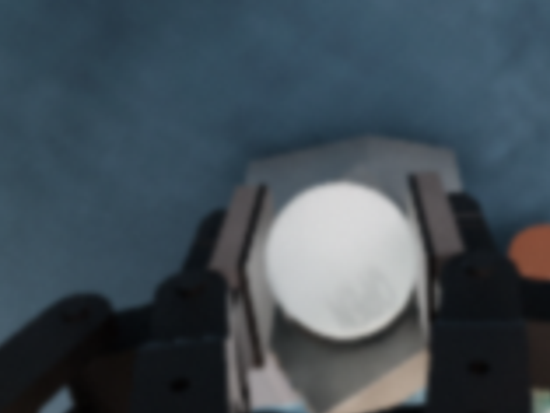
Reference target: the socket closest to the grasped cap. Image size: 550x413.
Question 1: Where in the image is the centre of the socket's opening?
[349, 286]
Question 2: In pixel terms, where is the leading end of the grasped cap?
[345, 268]
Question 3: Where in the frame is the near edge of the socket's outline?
[366, 346]
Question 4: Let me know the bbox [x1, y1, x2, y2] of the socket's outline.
[280, 228, 418, 349]
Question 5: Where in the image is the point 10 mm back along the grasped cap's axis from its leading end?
[341, 261]
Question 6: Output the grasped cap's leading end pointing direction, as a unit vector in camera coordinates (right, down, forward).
[0.01, 0.32, 0.95]
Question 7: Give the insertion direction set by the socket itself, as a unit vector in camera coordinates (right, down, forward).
[0.10, 0.67, 0.74]
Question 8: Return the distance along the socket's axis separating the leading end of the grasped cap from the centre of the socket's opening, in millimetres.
7.4
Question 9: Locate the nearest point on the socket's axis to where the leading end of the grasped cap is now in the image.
[344, 269]
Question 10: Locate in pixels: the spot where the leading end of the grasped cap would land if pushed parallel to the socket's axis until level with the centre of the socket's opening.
[349, 285]
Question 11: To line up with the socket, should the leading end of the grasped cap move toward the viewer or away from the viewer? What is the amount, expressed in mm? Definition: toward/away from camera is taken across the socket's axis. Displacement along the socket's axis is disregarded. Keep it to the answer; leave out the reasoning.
0.2 mm toward
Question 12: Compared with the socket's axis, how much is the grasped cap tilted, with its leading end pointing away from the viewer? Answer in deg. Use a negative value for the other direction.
24
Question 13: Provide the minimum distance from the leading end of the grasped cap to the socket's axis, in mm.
0.3
